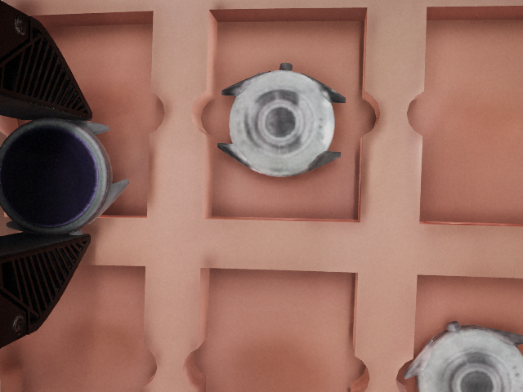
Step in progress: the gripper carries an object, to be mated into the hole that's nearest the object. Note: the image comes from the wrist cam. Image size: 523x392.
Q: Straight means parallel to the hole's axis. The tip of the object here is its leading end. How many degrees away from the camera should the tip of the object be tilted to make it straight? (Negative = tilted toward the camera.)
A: -5°
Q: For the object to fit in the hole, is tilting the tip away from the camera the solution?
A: No
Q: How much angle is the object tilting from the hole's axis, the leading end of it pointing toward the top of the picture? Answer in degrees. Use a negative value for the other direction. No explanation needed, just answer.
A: -1
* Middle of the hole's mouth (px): (77, 116)
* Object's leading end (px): (60, 177)
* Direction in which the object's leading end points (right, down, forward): [0.05, -0.02, 1.00]
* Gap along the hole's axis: 11.9 mm
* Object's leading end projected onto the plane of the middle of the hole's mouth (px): (75, 177)
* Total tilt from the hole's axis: 5°
